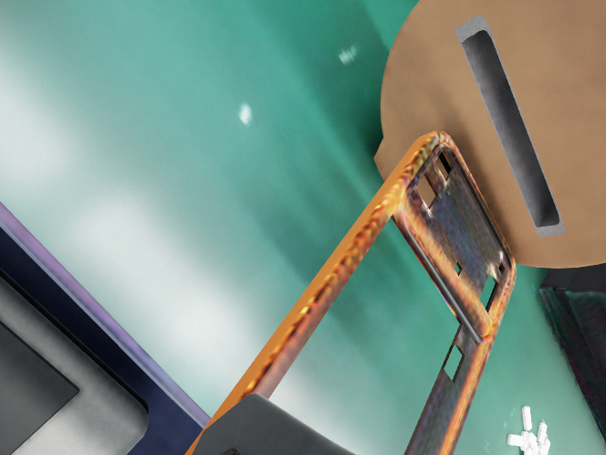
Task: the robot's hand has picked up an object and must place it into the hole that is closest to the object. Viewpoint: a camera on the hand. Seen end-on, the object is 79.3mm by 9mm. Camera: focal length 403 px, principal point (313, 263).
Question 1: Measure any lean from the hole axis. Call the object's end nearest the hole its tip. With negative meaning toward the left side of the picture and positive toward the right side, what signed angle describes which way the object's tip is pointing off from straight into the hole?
-10.4°
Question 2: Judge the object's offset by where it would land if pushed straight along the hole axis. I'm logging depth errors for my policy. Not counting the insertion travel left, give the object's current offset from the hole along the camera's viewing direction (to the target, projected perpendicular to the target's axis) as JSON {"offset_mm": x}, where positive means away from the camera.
{"offset_mm": 25.9}
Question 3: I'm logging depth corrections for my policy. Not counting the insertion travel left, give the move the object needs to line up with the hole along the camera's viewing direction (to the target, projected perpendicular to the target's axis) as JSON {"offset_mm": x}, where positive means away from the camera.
{"offset_mm": -25.9}
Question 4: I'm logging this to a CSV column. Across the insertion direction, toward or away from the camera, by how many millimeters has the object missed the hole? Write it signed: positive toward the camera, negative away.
-25.9
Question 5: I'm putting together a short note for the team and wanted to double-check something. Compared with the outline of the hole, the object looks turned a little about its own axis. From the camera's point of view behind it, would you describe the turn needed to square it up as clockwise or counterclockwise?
Counterclockwise
